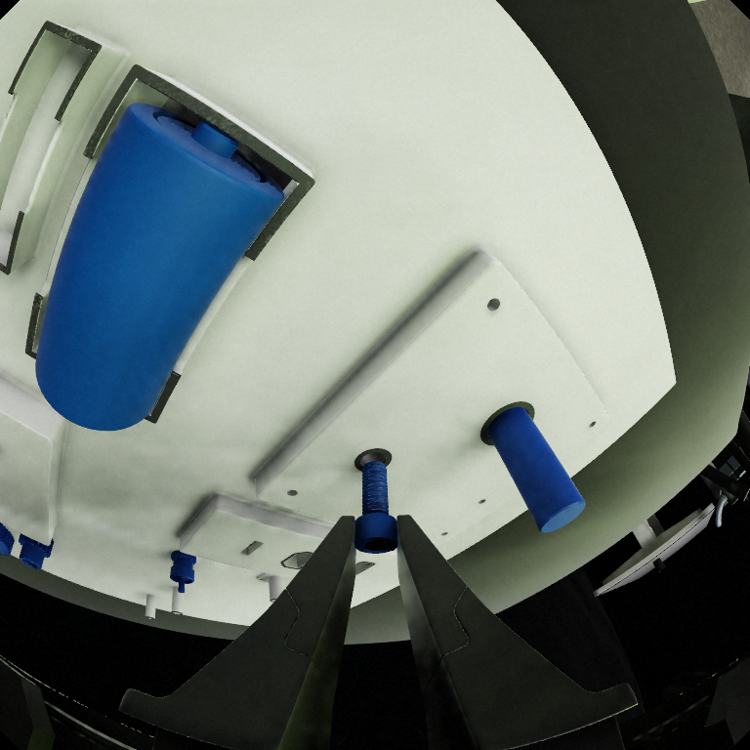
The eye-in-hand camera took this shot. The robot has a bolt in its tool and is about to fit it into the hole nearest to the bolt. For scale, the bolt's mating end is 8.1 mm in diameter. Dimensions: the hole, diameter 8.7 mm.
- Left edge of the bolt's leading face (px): (362, 469)
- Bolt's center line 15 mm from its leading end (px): (375, 507)
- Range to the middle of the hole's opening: 11.9 cm
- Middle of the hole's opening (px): (373, 460)
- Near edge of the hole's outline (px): (371, 452)
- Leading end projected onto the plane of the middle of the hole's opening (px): (373, 464)
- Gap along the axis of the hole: 1.8 mm
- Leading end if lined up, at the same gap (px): (374, 465)
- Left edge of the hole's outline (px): (360, 464)

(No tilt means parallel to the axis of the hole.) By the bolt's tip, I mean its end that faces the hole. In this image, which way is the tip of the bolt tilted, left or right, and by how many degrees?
Right, 10 degrees

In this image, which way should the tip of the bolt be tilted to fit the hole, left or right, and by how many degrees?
Left, 10 degrees
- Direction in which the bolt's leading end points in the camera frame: [-0.02, -0.63, 0.78]
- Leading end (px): (374, 468)
